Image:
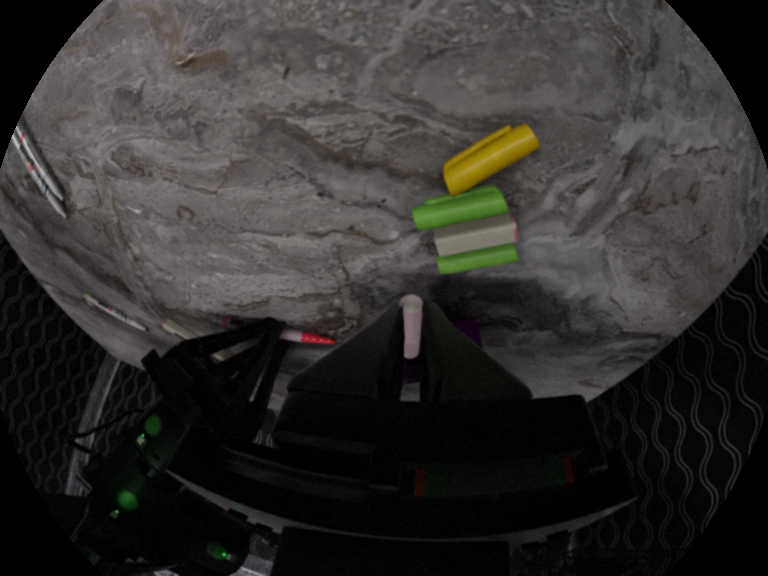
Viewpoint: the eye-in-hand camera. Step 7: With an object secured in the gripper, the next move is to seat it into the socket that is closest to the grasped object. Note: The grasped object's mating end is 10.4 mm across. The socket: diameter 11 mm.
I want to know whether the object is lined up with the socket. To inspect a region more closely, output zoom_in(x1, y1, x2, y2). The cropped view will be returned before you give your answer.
zoom_in(360, 290, 460, 390)
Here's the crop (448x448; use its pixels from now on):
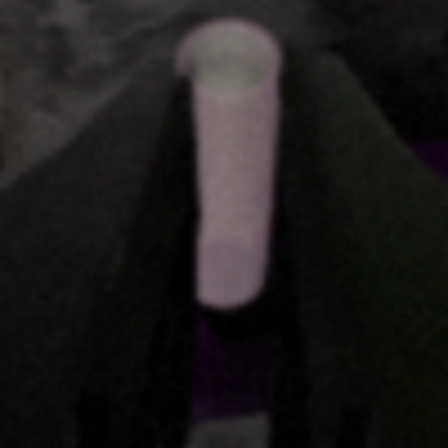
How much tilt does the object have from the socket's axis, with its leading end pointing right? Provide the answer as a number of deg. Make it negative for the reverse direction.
-1
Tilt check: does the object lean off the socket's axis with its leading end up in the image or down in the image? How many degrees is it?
Down, 18°
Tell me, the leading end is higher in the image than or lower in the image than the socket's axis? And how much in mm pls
Higher, 2.3 mm
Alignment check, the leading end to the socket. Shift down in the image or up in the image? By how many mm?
Down, 2.3 mm
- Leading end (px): (223, 271)
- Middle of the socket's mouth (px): (241, 302)
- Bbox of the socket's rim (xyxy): [199, 261, 284, 344]
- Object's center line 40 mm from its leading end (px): (228, 63)
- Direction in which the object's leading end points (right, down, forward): [0.06, 0.68, 0.73]
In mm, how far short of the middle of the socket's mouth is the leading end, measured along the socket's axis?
Unclear when looking along the axis: about 0 to 15 mm. A look from the side would settle it.
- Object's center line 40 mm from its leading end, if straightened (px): (229, 177)
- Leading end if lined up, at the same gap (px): (243, 289)
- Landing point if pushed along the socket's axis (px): (223, 285)
